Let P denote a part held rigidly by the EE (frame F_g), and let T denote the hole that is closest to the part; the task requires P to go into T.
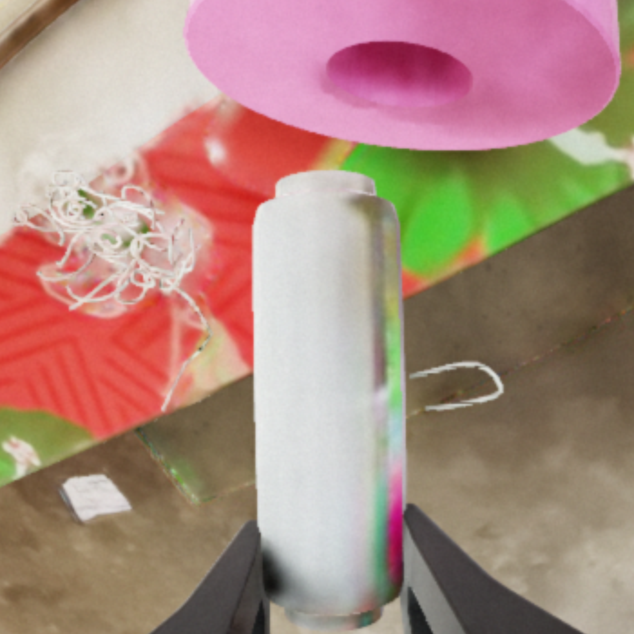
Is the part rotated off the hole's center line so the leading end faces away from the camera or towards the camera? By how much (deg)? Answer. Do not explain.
away, 1°
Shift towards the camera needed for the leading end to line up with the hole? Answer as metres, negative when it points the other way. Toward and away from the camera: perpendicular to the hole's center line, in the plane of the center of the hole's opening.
+0.0006
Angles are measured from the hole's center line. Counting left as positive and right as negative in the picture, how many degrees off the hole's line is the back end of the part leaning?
-8°
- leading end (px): x=325, y=185
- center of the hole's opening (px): x=399, y=77
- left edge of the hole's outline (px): x=325, y=68
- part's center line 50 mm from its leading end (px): x=331, y=470
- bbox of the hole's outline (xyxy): [326, 40, 473, 106]
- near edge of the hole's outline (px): x=407, y=42
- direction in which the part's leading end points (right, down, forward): [-0.02, -1.00, 0.10]
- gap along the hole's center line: 0.0228 m
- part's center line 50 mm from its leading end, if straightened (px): x=289, y=467
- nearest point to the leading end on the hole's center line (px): x=387, y=191
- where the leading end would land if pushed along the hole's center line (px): x=340, y=71
